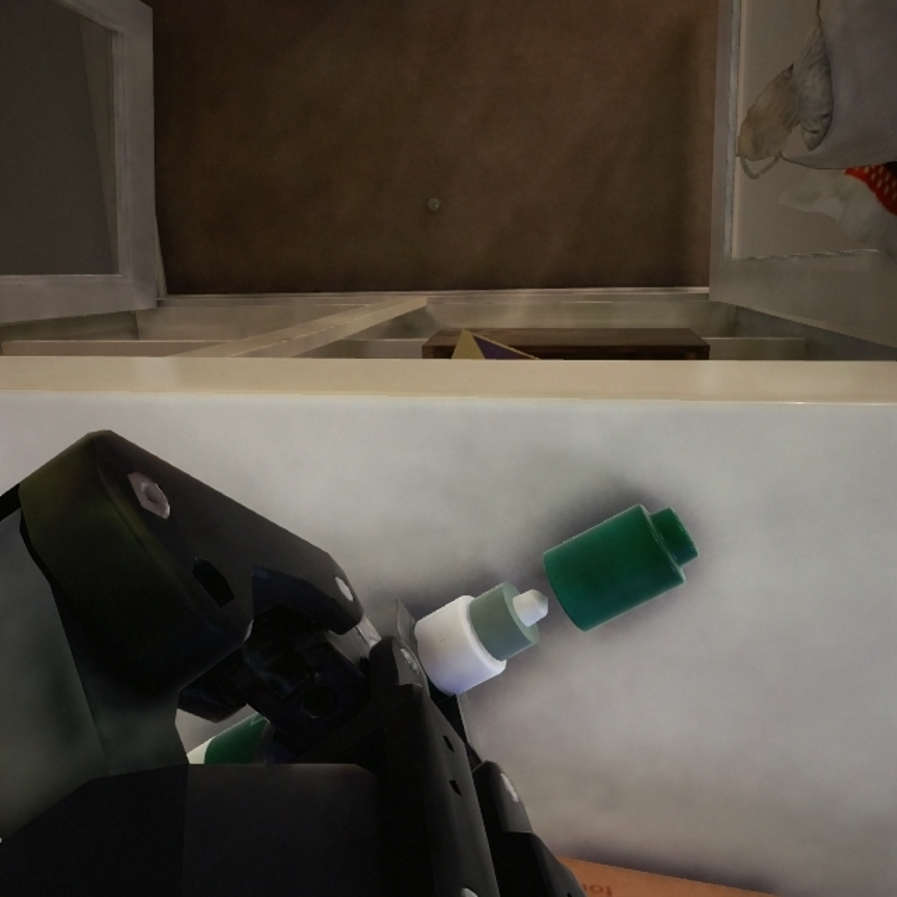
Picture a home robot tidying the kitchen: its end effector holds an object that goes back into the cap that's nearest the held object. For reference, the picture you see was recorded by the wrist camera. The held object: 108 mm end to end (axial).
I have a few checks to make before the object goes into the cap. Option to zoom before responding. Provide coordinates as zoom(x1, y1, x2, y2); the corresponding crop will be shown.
zoom(390, 500, 610, 720)
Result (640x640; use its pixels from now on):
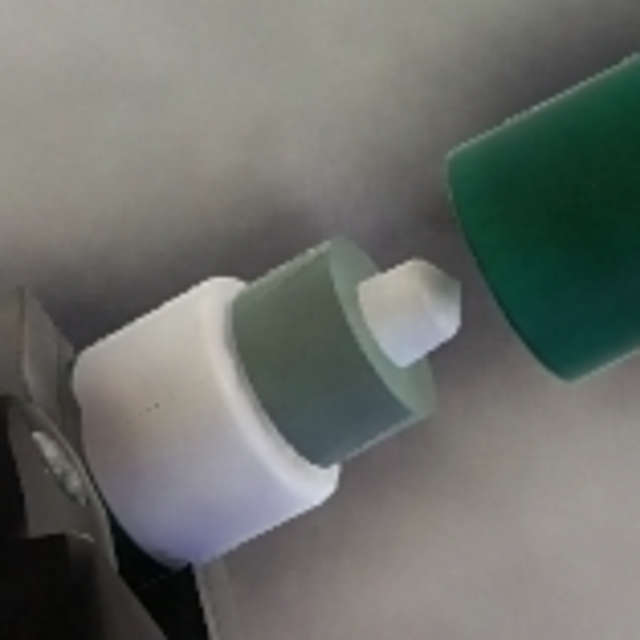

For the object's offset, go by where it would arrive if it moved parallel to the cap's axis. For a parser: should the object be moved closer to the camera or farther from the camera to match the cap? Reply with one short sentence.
It should be moved farther from the camera.

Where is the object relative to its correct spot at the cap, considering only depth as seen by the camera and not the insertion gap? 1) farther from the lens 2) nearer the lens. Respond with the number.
2

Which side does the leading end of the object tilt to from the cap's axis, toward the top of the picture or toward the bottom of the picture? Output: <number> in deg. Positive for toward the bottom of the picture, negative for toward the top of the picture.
-1
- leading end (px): (460, 282)
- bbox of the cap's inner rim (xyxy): [448, 161, 570, 376]
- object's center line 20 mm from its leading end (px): (234, 404)
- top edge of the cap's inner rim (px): (454, 160)
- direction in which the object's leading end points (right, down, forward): [0.81, -0.52, -0.26]
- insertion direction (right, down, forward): [0.82, -0.50, -0.27]
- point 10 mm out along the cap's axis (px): (393, 325)
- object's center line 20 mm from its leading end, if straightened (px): (232, 399)
